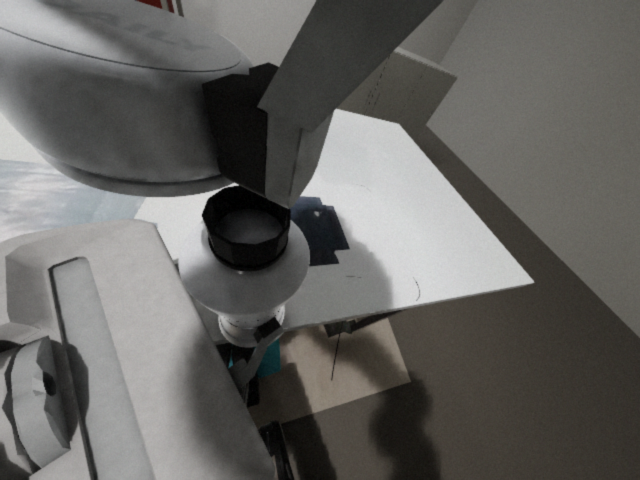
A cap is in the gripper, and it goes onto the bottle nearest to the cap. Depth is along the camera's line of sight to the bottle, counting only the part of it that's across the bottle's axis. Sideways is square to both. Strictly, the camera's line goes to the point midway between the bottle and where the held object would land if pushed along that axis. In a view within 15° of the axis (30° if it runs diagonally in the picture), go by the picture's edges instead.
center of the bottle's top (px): [250, 212]
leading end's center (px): [171, 139]
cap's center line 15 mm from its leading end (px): [143, 56]
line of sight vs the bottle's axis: 42°
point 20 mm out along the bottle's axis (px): [248, 171]
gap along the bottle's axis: 30.9 mm
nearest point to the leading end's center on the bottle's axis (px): [248, 139]
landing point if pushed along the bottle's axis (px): [200, 221]

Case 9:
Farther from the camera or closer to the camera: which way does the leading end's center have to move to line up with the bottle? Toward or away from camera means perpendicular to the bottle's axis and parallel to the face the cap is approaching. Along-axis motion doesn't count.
farther

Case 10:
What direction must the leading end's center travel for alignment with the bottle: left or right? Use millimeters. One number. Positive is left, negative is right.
-17.8

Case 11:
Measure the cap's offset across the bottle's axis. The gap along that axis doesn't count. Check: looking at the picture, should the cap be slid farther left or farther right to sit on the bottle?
Farther right
